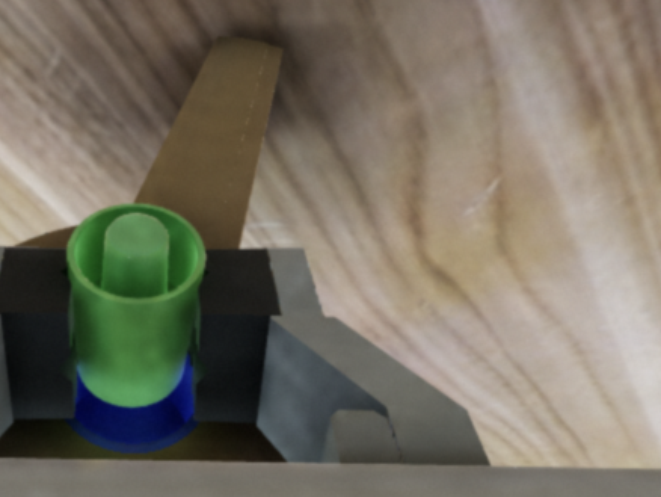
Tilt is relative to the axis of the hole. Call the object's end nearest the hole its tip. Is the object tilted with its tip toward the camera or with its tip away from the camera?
It's tilted 1.7° with its tip toward the camera.

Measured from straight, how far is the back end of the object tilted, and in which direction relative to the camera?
1.7°, away from the camera

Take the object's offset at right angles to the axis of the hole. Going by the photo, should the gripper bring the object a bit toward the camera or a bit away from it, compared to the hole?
A bit toward the camera, 2.4 mm.

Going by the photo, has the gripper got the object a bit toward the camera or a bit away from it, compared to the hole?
A bit away from the camera, 2.4 mm.

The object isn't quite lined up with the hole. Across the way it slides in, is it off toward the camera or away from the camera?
away
